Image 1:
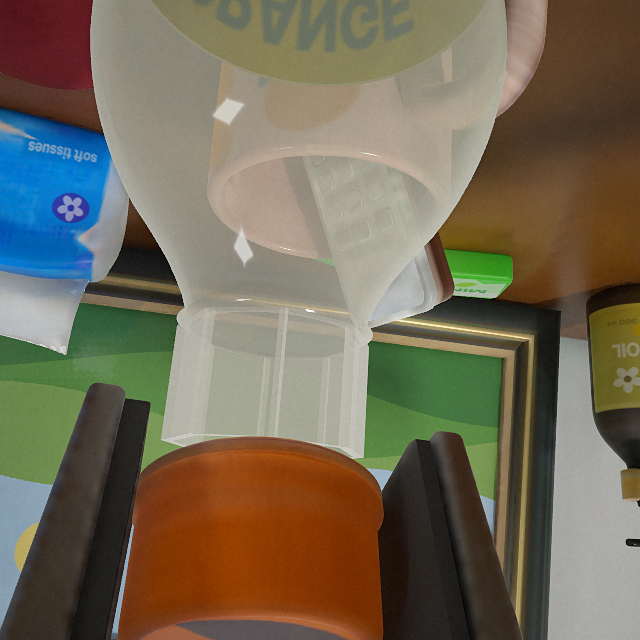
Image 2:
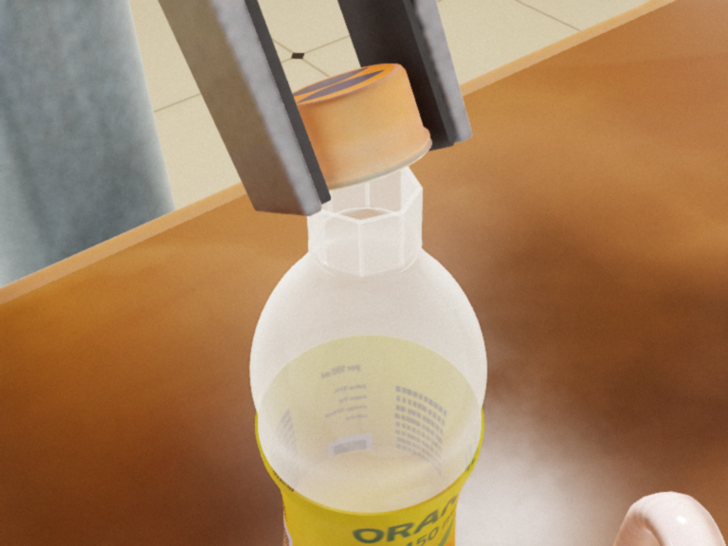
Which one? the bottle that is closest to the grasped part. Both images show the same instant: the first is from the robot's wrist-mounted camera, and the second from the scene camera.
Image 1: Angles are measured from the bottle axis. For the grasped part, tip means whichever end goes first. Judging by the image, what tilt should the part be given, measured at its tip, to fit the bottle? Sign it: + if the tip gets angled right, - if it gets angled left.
2.5°
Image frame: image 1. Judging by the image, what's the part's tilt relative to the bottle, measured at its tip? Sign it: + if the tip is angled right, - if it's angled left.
-2.5°
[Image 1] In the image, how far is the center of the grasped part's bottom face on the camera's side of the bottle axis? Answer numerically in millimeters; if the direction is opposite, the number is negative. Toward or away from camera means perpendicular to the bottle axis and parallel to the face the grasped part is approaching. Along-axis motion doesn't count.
-0.5
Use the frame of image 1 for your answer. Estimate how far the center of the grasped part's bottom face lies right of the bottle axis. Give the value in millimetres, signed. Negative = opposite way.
0.0
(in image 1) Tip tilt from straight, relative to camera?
24.4° away from the camera.
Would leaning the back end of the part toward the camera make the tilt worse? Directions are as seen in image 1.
Yes
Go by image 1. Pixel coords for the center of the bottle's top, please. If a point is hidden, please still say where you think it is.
[264, 449]
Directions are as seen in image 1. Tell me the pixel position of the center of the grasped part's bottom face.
[259, 499]
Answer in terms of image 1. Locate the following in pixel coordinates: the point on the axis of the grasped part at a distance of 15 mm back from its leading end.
[253, 612]
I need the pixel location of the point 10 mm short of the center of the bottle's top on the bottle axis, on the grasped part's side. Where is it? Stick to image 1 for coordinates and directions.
[256, 524]
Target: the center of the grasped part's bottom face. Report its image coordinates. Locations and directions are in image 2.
[363, 164]
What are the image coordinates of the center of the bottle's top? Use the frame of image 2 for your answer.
[363, 186]
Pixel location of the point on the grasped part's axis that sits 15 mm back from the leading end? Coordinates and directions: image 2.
[344, 104]
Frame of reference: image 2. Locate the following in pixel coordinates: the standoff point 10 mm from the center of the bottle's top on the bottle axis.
[361, 152]
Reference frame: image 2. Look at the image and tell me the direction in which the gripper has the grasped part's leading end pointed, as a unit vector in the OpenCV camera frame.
[0.29, 0.89, 0.36]
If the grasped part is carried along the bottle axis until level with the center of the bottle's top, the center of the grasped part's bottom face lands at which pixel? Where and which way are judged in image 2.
[364, 187]
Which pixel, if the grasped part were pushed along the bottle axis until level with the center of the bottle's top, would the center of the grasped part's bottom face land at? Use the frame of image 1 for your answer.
[263, 450]
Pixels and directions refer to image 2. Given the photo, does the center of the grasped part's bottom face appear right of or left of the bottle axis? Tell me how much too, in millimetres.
right, 0.4 mm
